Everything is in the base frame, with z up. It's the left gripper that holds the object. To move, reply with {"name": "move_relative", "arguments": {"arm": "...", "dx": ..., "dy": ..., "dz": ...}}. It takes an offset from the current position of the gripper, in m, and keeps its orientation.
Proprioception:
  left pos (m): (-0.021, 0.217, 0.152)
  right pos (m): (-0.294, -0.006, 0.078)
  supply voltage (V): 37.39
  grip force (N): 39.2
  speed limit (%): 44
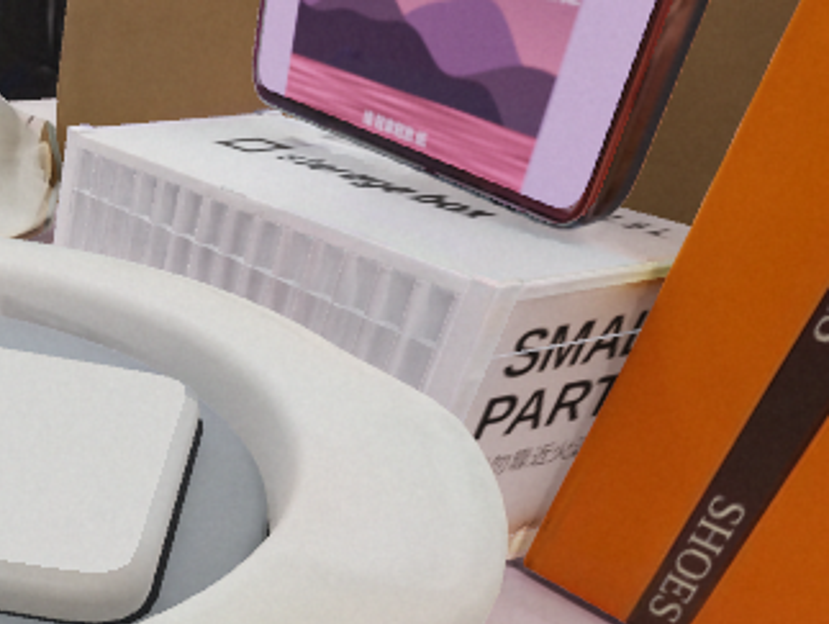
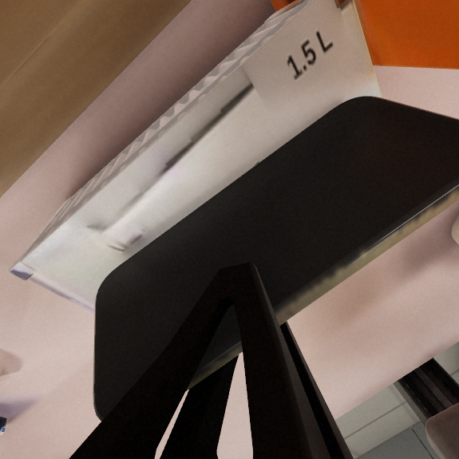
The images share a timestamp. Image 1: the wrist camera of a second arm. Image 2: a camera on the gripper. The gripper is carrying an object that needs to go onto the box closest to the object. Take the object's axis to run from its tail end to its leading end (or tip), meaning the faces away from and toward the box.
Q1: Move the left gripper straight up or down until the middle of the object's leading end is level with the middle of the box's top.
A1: {"name": "move_relative", "arguments": {"arm": "left", "dx": 0.000, "dy": 0.000, "dz": -0.007}}

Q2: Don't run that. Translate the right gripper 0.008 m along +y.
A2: {"name": "move_relative", "arguments": {"arm": "right", "dx": 0.000, "dy": 0.008, "dz": 0.000}}
